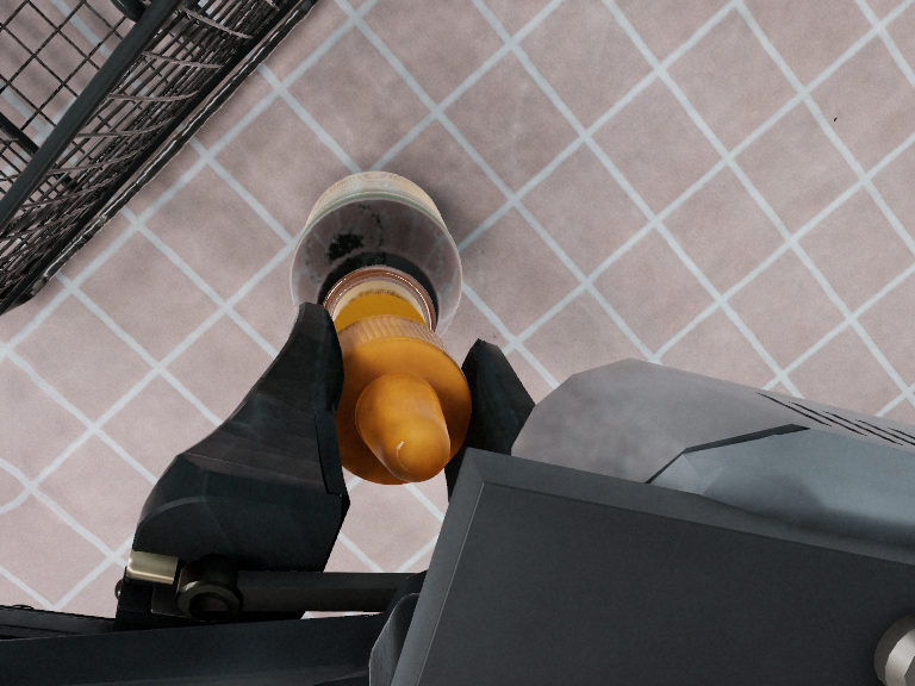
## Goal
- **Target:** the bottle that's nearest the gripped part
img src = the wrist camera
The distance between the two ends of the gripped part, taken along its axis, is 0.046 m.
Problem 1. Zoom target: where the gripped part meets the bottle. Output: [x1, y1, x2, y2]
[210, 240, 610, 640]
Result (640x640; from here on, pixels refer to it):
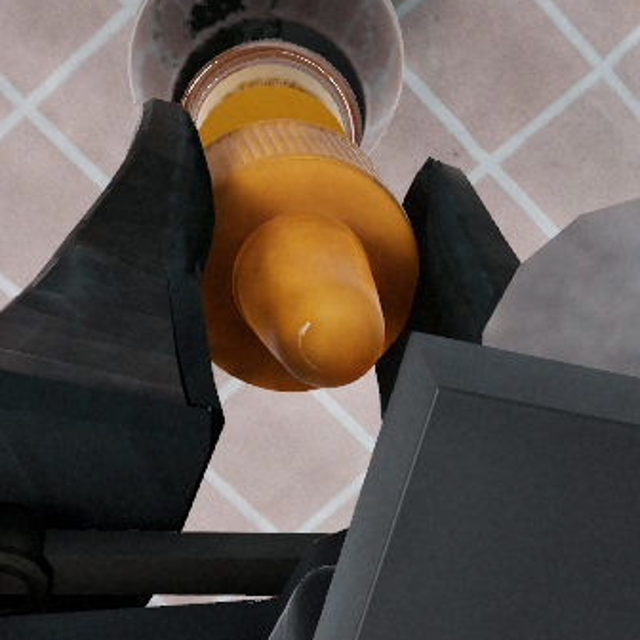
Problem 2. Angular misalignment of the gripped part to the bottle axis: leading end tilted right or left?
left
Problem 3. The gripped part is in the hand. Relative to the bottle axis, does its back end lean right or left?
right
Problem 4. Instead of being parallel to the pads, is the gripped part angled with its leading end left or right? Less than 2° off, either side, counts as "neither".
neither
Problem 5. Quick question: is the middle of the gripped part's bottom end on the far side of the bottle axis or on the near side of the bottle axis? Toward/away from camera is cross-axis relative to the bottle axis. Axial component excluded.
near side
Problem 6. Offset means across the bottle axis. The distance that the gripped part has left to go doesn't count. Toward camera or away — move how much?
2 mm away from the camera.
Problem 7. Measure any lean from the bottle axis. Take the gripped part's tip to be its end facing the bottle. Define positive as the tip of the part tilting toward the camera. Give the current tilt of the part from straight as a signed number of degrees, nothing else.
-4
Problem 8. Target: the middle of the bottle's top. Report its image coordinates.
(270, 163)
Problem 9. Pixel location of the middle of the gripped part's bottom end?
(278, 236)
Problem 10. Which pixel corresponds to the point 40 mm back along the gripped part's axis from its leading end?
(325, 330)
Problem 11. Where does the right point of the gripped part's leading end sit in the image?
(395, 227)
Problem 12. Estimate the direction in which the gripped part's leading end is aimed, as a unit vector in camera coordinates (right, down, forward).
[-0.20, -0.20, 0.96]
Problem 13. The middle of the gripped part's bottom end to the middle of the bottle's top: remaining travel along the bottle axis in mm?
39 mm
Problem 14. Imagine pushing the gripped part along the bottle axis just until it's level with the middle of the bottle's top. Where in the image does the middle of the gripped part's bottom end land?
(274, 153)
